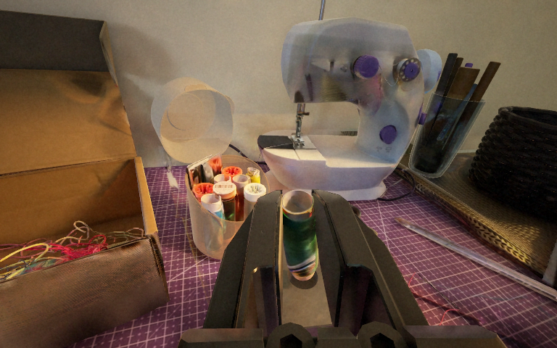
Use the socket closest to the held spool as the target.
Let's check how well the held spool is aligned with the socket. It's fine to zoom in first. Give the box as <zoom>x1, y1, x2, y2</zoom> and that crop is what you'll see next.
<zoom>200, 168, 380, 348</zoom>
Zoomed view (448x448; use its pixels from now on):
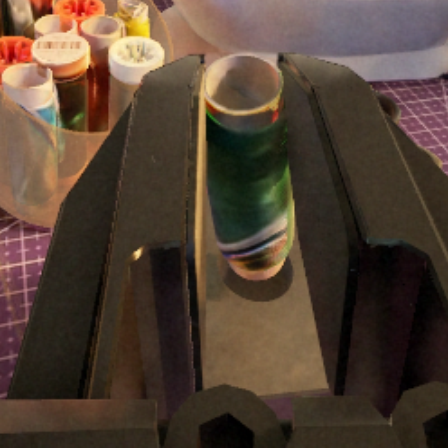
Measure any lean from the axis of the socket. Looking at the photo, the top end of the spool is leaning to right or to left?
left
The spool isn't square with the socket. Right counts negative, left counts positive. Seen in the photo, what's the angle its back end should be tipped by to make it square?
-8°
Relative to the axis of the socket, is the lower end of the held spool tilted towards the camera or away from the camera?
away
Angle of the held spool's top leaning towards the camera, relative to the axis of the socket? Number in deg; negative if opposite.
14
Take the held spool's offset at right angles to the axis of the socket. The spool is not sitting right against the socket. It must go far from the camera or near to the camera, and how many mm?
Far from the camera, by 4.3 mm.
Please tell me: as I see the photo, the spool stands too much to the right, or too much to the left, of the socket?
Too much to the left
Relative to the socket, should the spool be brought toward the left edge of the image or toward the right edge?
It should be brought toward the right edge.
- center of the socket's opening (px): (255, 266)
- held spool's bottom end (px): (255, 251)
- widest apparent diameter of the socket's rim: 78 px
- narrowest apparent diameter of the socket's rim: 64 px
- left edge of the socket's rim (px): (218, 255)
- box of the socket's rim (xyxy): [217, 235, 293, 302]
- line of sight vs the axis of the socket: 38 deg
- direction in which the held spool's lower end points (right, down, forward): [0.11, 0.75, 0.65]
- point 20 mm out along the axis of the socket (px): (268, 207)
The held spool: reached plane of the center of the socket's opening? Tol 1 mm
no
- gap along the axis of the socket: 10.4 mm
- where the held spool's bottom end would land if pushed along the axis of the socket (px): (249, 281)
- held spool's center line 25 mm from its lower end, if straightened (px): (273, 169)
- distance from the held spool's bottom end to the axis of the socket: 4.4 mm
